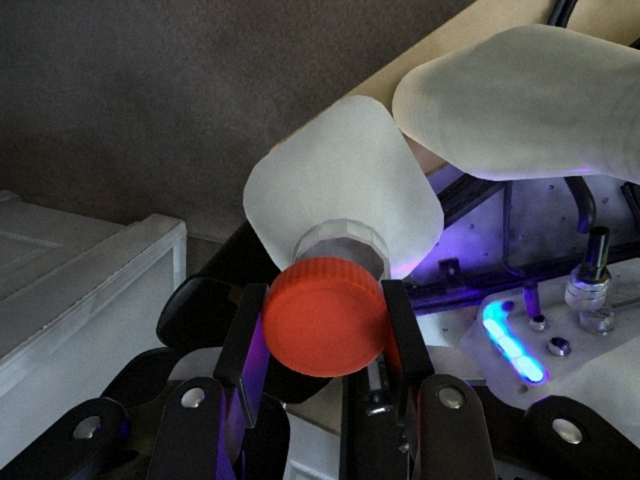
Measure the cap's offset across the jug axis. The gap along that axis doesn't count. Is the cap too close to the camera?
No.
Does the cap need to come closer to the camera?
Yes.
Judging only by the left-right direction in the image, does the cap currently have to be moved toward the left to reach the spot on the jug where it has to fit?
No
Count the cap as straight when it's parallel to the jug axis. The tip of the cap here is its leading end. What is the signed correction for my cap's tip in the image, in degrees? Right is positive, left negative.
3°
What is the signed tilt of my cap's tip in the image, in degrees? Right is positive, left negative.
-3°
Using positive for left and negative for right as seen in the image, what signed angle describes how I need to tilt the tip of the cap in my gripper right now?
-3°
